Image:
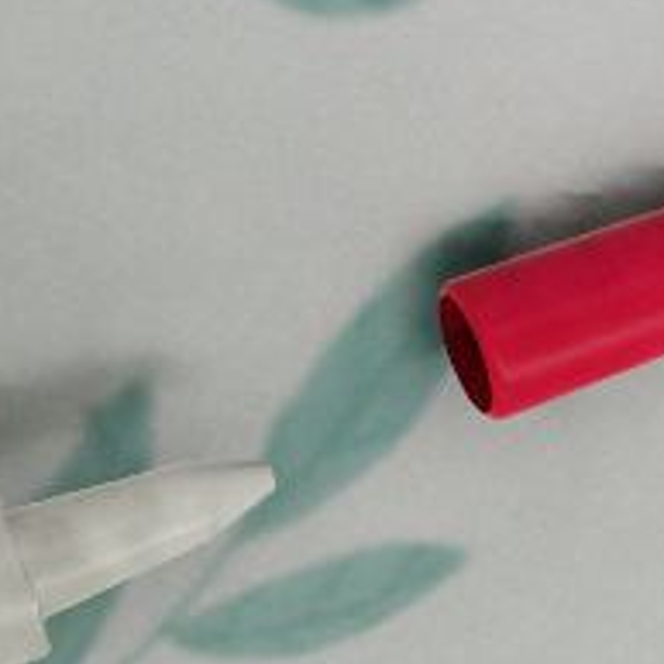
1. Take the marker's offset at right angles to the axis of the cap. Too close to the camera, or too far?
Too close.

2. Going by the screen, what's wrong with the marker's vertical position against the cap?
It's low

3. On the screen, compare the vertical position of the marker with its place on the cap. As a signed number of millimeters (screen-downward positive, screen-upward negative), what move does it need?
-5 mm

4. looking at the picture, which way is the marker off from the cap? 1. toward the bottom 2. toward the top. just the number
1
